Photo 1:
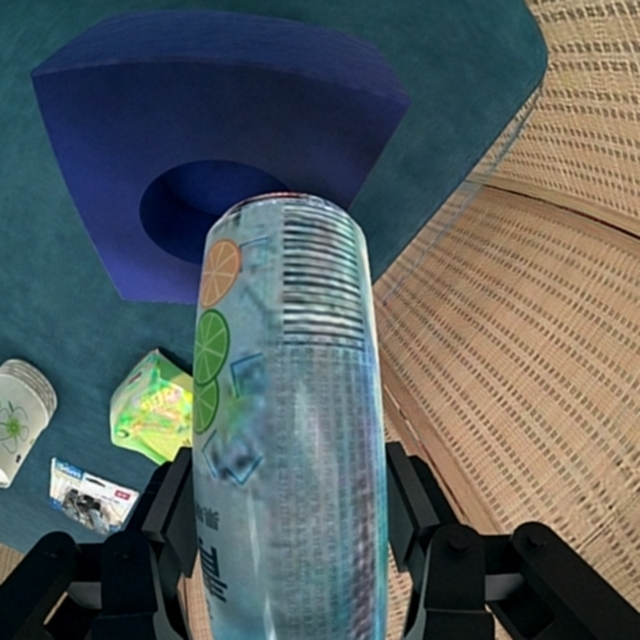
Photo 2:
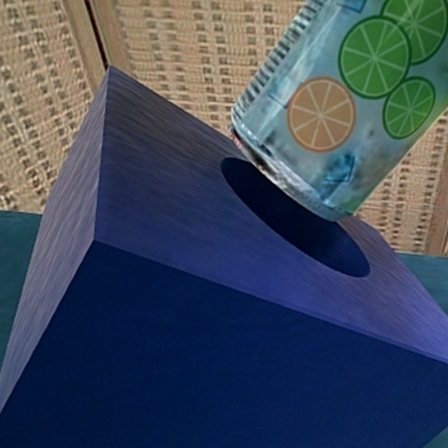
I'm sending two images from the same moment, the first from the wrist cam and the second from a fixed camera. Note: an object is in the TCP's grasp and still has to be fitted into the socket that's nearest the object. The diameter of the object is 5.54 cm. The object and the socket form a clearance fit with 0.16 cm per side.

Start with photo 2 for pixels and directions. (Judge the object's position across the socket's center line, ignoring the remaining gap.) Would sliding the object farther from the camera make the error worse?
Yes
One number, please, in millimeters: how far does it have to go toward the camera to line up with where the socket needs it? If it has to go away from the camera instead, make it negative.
+20.7 mm
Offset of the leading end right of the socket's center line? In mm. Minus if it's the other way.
-11.9
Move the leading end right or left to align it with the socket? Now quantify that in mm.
right, 11.9 mm
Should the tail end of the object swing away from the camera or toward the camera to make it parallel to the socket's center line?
toward
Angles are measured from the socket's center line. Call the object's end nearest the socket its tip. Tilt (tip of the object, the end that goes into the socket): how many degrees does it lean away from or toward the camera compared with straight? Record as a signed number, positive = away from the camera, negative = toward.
-2°
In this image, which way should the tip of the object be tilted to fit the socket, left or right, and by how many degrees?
Right, 3 degrees
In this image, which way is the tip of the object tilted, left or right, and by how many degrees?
Left, 3 degrees
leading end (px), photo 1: (285, 237)
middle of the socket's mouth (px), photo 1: (219, 224)
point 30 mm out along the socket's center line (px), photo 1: (210, 301)
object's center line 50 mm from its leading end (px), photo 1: (286, 380)
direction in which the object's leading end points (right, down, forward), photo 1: [-0.04, -0.95, 0.32]
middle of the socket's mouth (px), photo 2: (300, 215)
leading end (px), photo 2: (285, 176)
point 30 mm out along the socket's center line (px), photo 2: (359, 138)
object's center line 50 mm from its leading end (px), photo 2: (380, 56)
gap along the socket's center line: 3.0 mm
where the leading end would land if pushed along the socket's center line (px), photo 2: (281, 182)
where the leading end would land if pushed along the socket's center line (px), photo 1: (285, 231)
